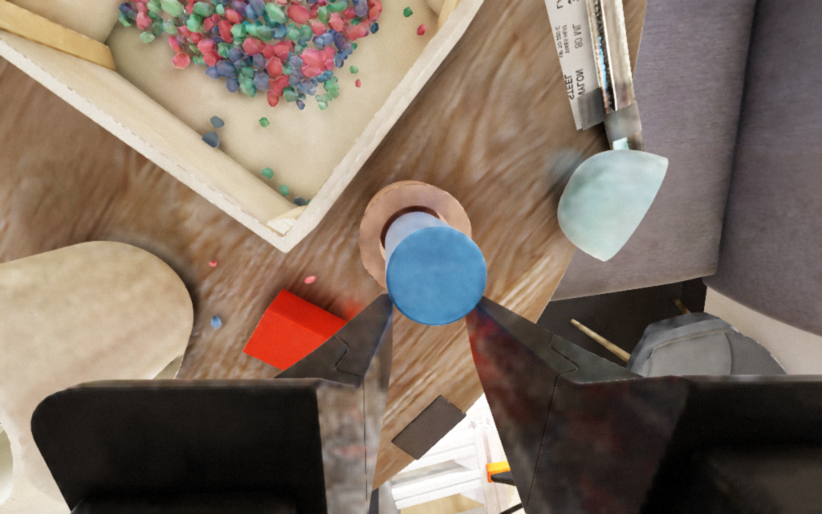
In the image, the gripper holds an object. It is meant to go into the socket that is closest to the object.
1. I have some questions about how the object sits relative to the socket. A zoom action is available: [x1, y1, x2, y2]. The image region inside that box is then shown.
[330, 130, 490, 290]
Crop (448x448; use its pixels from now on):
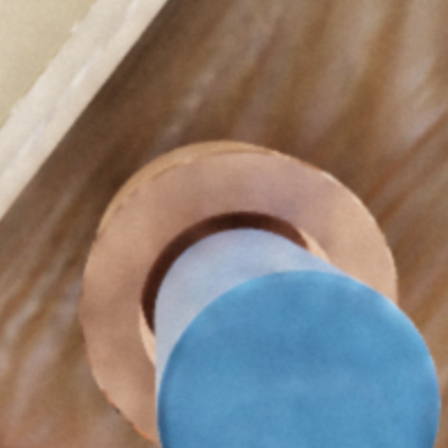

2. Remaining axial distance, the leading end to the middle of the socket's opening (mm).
Hard to tell when looking along the axis: probably 0 to 15 mm. A side view would settle it.
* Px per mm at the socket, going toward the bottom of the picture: 5.7
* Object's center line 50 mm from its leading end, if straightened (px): (291, 415)
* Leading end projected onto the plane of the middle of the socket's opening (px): (240, 312)
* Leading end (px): (243, 318)
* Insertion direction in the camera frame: [-0.09, -0.26, 0.96]
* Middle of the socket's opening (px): (241, 314)
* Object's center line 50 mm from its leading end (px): (288, 389)

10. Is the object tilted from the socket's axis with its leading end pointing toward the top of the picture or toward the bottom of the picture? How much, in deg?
Down, 3 degrees

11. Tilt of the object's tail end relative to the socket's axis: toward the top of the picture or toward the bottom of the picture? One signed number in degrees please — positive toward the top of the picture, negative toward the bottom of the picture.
3
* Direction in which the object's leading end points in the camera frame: [-0.08, -0.20, 0.98]
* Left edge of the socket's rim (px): (139, 316)
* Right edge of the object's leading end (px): (331, 316)
